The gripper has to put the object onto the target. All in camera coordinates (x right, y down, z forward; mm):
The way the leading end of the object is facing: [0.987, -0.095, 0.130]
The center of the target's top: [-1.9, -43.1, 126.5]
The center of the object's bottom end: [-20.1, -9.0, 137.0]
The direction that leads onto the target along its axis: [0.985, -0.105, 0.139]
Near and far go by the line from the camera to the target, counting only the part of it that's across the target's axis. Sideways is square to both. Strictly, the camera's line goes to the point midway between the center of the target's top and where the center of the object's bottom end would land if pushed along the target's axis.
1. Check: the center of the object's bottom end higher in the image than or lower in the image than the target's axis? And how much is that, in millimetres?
Lower, 34 mm
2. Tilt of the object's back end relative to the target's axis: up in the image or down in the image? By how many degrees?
Up, 1°
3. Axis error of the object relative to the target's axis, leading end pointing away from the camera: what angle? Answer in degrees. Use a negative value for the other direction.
-1
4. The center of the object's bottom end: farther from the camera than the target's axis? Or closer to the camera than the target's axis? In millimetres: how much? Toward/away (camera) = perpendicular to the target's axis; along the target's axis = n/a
Farther, 7 mm
